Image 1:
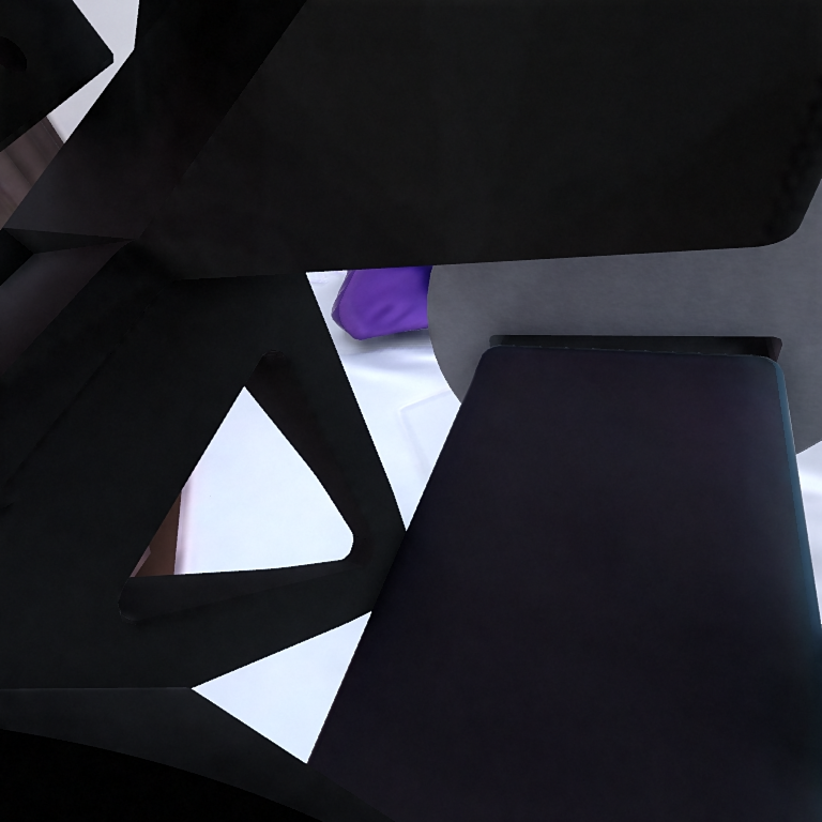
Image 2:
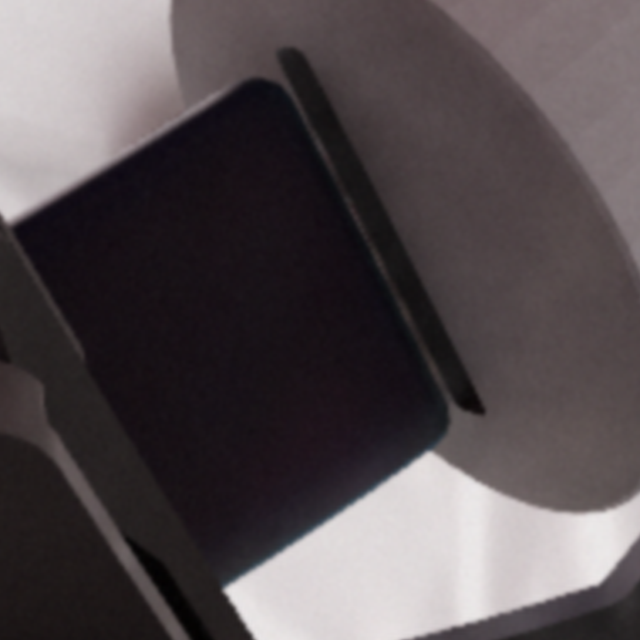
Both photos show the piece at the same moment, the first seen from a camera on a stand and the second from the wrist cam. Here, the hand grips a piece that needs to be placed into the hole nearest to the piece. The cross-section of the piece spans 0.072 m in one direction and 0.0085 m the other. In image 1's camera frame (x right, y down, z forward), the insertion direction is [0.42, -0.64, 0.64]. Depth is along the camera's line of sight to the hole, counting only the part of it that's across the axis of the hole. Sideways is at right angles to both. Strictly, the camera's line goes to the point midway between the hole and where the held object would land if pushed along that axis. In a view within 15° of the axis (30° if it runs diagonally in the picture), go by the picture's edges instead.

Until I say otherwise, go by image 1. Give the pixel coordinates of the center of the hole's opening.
x=613, y=349
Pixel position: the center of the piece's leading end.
x=611, y=357
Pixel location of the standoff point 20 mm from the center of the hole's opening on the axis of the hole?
x=604, y=393
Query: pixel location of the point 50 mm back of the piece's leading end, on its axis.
x=583, y=516
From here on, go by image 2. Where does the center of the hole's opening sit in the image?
x=386, y=241
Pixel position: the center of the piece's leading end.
x=369, y=255
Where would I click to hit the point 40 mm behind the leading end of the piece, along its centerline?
x=159, y=392
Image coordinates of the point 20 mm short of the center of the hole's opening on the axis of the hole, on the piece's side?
x=293, y=313
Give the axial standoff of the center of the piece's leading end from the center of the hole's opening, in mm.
3.9 mm
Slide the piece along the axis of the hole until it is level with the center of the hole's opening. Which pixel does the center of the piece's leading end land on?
x=386, y=241
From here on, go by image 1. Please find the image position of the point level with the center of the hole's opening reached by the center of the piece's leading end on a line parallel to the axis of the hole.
x=613, y=349
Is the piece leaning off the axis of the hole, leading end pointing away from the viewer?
No
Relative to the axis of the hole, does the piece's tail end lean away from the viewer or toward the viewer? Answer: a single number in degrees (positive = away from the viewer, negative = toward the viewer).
8
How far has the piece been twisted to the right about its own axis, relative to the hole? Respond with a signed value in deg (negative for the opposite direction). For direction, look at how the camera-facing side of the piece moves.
2
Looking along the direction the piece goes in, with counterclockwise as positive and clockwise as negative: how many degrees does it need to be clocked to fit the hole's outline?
2°
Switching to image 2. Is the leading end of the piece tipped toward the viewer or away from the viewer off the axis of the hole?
Toward
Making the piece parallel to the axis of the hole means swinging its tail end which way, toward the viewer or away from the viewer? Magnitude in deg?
Toward, 8°
